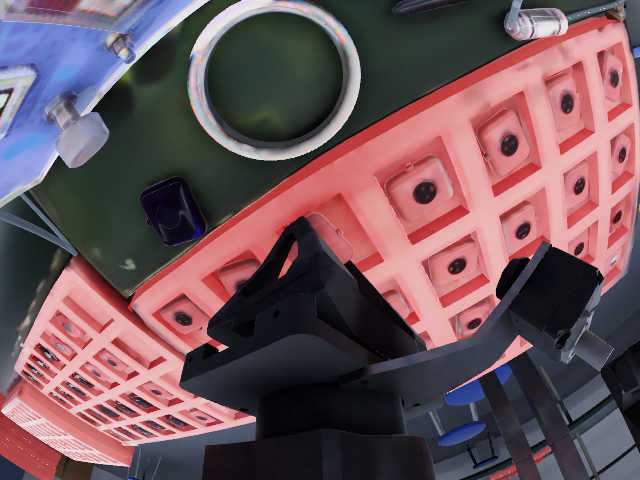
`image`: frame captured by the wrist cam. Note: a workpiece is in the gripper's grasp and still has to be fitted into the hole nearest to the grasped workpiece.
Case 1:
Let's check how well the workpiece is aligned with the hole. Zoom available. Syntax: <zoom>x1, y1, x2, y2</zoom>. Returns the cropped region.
<zoom>230, 120, 470, 360</zoom>
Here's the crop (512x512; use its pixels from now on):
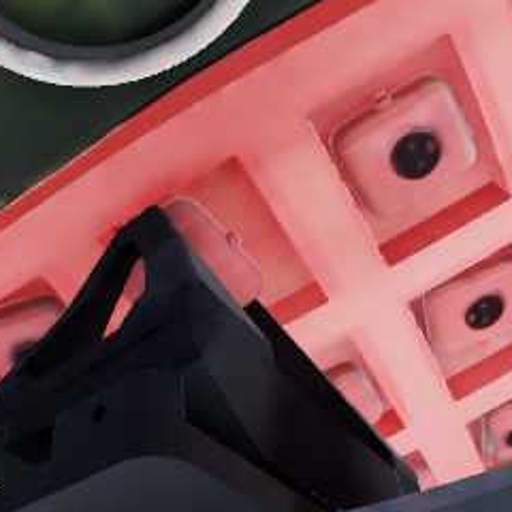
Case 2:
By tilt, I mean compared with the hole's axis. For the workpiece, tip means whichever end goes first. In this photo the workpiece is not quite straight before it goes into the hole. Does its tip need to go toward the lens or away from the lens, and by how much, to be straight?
Away from the lens, 3°
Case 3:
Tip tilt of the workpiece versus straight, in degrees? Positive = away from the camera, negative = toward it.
-3°
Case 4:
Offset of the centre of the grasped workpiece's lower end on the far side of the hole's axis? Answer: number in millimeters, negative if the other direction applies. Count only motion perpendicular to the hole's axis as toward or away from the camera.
-6
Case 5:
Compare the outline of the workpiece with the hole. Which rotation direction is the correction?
Clockwise
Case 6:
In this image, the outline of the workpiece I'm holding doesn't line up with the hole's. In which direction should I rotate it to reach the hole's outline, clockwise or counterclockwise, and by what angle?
Clockwise, 7°.
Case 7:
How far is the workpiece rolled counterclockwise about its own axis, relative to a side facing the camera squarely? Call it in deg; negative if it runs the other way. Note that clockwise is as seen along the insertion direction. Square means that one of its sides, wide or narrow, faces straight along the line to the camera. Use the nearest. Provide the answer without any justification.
+30
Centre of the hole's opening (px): [218, 271]
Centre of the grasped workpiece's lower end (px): [182, 266]
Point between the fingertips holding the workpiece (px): [190, 265]
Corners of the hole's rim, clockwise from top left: [94, 238], [235, 152], [330, 301], [204, 367]
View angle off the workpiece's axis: 36 deg
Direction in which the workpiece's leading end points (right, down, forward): [-0.13, -0.56, 0.82]
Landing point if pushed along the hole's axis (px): [181, 259]
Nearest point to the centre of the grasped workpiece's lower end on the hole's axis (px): [220, 278]
